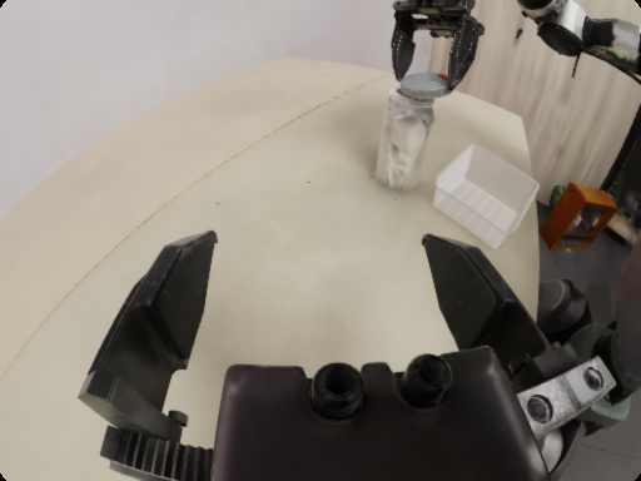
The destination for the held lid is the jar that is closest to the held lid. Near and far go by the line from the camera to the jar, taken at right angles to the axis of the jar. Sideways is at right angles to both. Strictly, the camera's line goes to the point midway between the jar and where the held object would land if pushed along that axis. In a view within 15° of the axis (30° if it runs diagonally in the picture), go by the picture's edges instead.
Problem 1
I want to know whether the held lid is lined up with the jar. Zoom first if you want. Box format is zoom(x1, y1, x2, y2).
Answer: zoom(370, 10, 510, 150)
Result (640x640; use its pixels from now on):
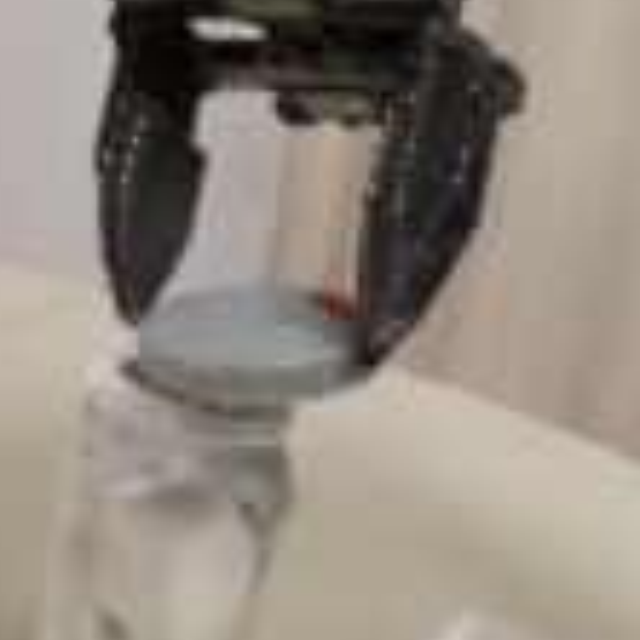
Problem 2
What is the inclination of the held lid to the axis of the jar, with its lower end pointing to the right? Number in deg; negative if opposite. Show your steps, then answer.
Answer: Lower end at [260, 358]
10 mm back along its center line: [255, 315]
If it were straight, that would be at [269, 314]
The difference has a component of 13.2 px to the left
At about 4.95 px/mm, that's 13.2 / 4.95 = 2.7 mm
Its upper end leans asin(2.7 / 10) = 16° that way, so its lower end points to the right
=> 16
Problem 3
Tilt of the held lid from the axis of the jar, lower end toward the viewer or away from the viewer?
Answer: Away
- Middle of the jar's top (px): [193, 379]
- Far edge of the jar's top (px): [199, 355]
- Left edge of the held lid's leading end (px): [141, 360]
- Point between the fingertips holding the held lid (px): [247, 343]
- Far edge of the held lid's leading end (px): [261, 317]
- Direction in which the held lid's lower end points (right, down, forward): [0.29, 0.60, 0.74]
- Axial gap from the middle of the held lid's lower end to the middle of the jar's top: 10.5 mm
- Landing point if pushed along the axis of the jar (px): [251, 403]
